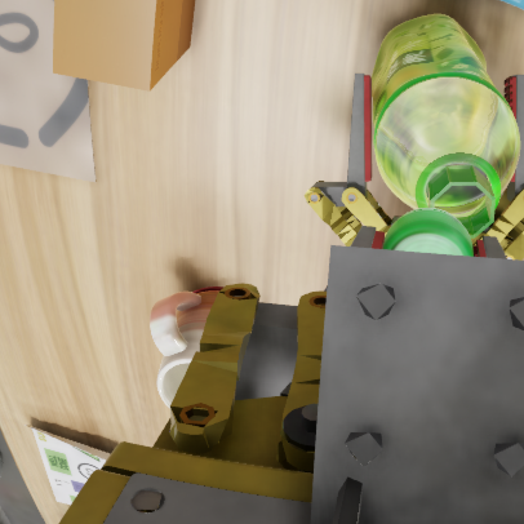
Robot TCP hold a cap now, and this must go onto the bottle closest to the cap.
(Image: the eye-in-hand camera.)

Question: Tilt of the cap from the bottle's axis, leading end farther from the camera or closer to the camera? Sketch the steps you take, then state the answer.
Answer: If it were straight, the cap would be seen about 33° from end-on
It's seen about 24° from end-on
Its rear end leans 33 - 24 = 9° closer to the camera, so its leading end points farther from the camera
So: farther
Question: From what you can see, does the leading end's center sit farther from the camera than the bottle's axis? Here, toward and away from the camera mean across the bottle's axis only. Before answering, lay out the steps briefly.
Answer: Leading end at [428, 246], bottle at [462, 211]
Gap along the axis ≈ 13.0 mm
Pushed straight on, it lands at [425, 226]
Its miss has a component of 9.4 px farther from the camera
Scale that way ≈ 2.44 px/mm
Offset = 9.4 / 2.44 = 3.9 mm
So: yes
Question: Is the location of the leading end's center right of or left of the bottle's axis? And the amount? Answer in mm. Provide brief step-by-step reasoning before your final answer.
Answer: Leading end at [428, 246], bottle at [462, 211]
Gap along the axis ≈ 13.0 mm
Pushed straight on, it lands at [425, 226]
Its miss has a component of 39.0 px left
Scale that way ≈ 2.83 px/mm
Offset = 39.0 / 2.83 = 13.8 mm
So: 13.8 mm left
